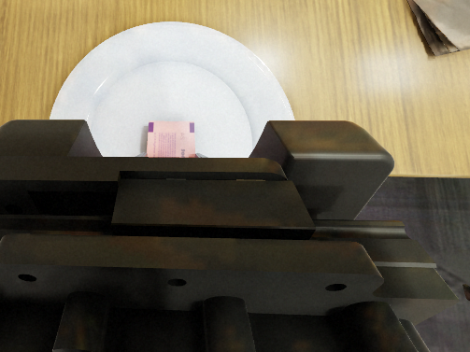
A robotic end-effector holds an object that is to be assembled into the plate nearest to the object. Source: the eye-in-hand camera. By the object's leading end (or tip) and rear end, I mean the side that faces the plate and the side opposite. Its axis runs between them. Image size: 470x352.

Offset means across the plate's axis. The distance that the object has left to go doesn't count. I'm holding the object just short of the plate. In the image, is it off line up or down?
down
